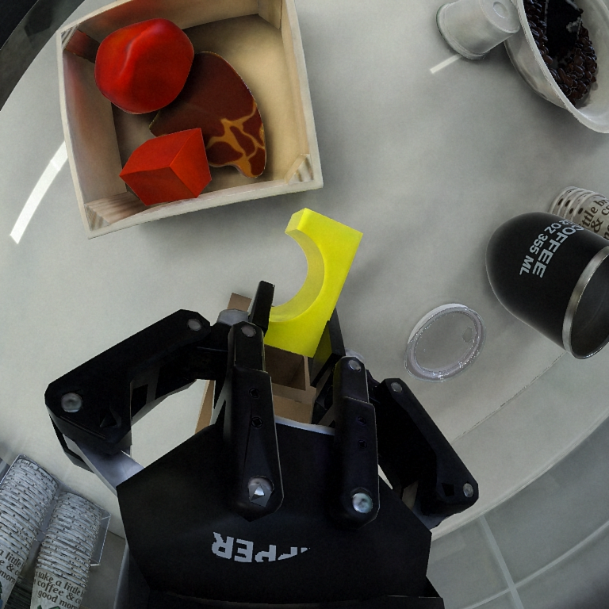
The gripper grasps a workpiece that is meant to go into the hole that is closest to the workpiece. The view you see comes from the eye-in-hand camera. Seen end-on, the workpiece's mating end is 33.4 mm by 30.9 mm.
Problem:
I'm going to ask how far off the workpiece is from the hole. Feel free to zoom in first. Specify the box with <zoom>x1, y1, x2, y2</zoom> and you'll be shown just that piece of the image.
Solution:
<zoom>90, 140, 440, 490</zoom>
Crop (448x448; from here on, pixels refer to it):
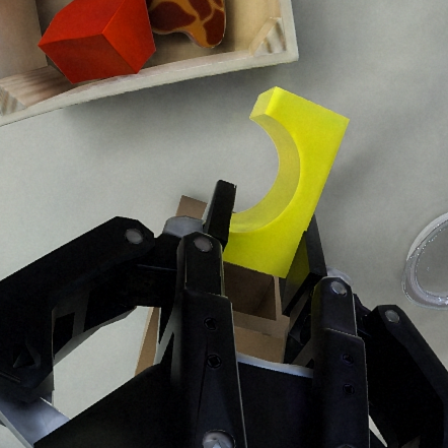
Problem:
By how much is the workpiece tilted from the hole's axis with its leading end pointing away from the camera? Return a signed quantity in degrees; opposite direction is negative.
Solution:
-17
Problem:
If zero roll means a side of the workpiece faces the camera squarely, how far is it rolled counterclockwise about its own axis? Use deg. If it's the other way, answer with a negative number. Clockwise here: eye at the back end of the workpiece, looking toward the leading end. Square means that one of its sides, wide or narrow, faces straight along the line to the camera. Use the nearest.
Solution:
+14
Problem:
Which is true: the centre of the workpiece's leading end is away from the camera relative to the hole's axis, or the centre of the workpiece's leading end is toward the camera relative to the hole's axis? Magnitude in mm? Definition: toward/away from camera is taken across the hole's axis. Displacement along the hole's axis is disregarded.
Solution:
Toward, 13.0 mm
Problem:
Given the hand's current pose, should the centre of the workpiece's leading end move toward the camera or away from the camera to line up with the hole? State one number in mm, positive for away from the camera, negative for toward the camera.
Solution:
+13.0
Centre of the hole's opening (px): (244, 288)
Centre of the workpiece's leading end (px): (245, 257)
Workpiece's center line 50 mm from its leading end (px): (293, 134)
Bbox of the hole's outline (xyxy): [209, 260, 276, 319]
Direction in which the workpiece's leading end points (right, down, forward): [-0.37, 0.93, 0.08]
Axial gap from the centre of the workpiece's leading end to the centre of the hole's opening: 22.3 mm
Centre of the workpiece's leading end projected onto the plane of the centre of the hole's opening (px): (226, 300)
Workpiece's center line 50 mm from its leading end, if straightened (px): (297, 138)
